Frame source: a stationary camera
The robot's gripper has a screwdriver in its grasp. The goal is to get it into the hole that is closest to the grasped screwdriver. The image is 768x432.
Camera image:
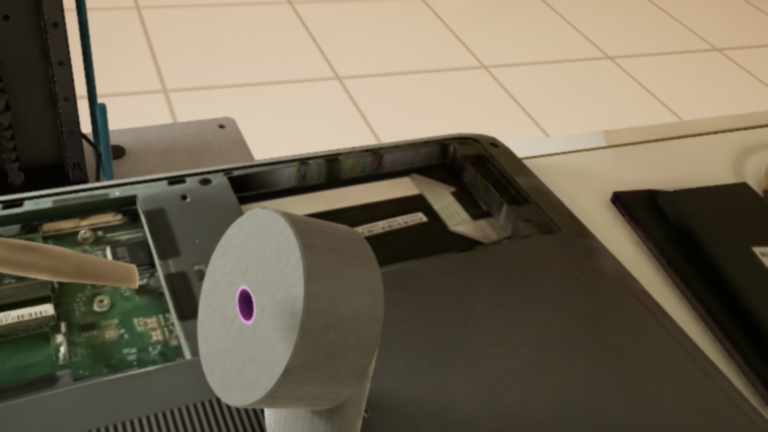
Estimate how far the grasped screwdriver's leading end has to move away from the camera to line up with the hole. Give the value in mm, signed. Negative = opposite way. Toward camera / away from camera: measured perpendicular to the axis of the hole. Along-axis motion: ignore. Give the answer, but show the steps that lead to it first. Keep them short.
Leading end at (136, 276), hole at (245, 304)
Gap along the axis ≈ 27.7 mm
Pushed straight in, it lands at (245, 291)
Its miss has a component of 2.8 px away from the camera
Scale that way ≈ 2.13 px/mm
Offset = 2.8 / 2.13 = 1.3 mm
Answer: -1.3
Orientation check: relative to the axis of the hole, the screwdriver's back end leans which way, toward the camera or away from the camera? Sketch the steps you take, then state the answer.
Leading end at (136, 276)
20 mm back along its center line: (40, 261)
If it were straight, that would be at (42, 263)
The difference has a component of 2.4 px away from the camera
At about 1.52 px/mm, that's 2.4 / 1.52 = 1.6 mm
Its back end leans asin(1.6 / 20) = 5° that way, so its leading end points toward the camera
Answer: Away
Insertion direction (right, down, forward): [0.74, 0.19, 0.64]
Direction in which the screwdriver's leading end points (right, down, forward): [0.79, 0.20, 0.58]
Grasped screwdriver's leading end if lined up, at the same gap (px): (136, 291)
